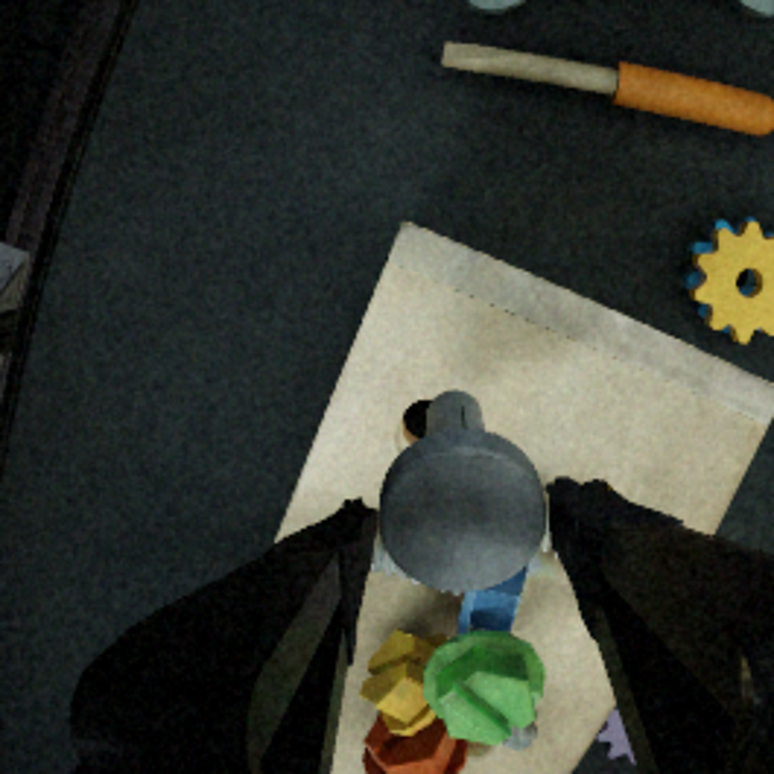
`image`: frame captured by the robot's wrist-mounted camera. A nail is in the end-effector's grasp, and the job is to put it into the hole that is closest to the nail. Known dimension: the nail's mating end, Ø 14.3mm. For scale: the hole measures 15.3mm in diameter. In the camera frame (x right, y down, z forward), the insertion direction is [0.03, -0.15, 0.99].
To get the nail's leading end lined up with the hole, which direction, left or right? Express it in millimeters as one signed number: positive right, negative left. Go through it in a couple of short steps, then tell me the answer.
Leading end at [454, 414], hole at [427, 425]
Gap along the axis ≈ 23.0 mm
Pushed straight in, it lands at [452, 395]
Its miss has a component of 24.3 px right
Scale that way ≈ 3.51 px/mm
Offset = 24.3 / 3.51 = 6.9 mm
Answer: -6.9
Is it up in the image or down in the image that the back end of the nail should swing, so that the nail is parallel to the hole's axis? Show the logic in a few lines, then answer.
Leading end at [454, 414]
50 mm back along its center line: [462, 513]
If it were straight, that would be at [460, 475]
The difference has a component of 38.9 px down in the image
At about 4.86 px/mm, that's 38.9 / 4.86 = 8.0 mm
Its back end leans asin(8.0 / 50) = 9° that way, so its leading end points up in the image
Answer: Up
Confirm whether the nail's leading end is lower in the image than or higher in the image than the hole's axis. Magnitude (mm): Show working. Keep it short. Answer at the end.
Leading end at [454, 414], hole at [427, 425]
Gap along the axis ≈ 23.0 mm
Pushed straight in, it lands at [452, 395]
Its miss has a component of 29.6 px up in the image
Scale that way ≈ 3.41 px/mm
Offset = 29.6 / 3.41 = 8.7 mm
Answer: Higher, 8.7 mm
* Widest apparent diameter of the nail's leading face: 55 px
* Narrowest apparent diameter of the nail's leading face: 51 px
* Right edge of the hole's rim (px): [454, 425]
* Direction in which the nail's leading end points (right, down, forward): [0.02, -0.31, 0.95]
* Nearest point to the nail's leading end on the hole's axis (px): [426, 447]
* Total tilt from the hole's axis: 9°
